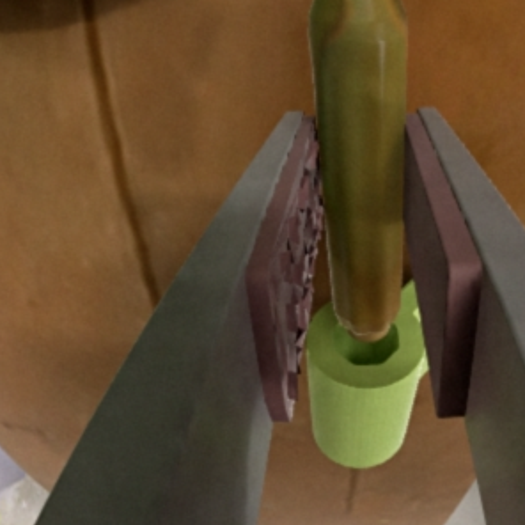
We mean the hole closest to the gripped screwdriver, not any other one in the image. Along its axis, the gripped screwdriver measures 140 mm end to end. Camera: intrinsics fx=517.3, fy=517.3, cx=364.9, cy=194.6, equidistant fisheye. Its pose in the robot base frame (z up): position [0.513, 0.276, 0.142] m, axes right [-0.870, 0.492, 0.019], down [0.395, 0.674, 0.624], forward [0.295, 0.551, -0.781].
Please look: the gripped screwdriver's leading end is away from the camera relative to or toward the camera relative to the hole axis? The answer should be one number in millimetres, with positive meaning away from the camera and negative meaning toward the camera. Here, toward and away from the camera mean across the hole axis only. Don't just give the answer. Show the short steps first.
Leading end at (367, 330), hole at (366, 337)
Gap along the axis ≈ 8.1 mm
Pushed straight in, it lands at (366, 350)
Its miss has a component of 12.2 px toward the camera
Scale that way ≈ 3.33 px/mm
Offset = 12.2 / 3.33 = 3.7 mm
Final answer: -3.7
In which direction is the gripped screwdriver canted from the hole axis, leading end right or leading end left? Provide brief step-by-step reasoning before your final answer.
Leading end at (367, 330)
50 mm back along its center line: (361, 129)
If it were straight, that would be at (381, 145)
The difference has a component of 22.6 px left
At about 5.95 px/mm, that's 22.6 / 5.95 = 3.8 mm
Its back end leans asin(3.8 / 50) = 4° that way, so its leading end points right
Final answer: right
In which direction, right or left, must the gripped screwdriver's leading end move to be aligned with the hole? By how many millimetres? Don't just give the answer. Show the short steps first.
Leading end at (367, 330), hole at (366, 337)
Gap along the axis ≈ 8.1 mm
Pushed straight in, it lands at (366, 350)
Its miss has a component of 1.1 px right
Scale that way ≈ 4.12 px/mm
Offset = 1.1 / 4.12 = 0.3 mm
Final answer: left, 0.3 mm
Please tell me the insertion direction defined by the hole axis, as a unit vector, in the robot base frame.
[0.53, 0.85, 0.00]
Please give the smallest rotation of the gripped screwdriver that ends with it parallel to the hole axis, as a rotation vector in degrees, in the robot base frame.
[-5, 3, -4]
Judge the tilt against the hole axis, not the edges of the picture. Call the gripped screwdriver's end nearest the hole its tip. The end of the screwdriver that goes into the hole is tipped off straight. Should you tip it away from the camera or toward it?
away
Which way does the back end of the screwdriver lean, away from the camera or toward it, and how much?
Away from the camera, 6 degrees.
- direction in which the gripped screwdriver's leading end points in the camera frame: [0.03, 0.84, 0.54]
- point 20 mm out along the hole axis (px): (370, 284)
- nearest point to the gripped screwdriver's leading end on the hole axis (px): (367, 317)
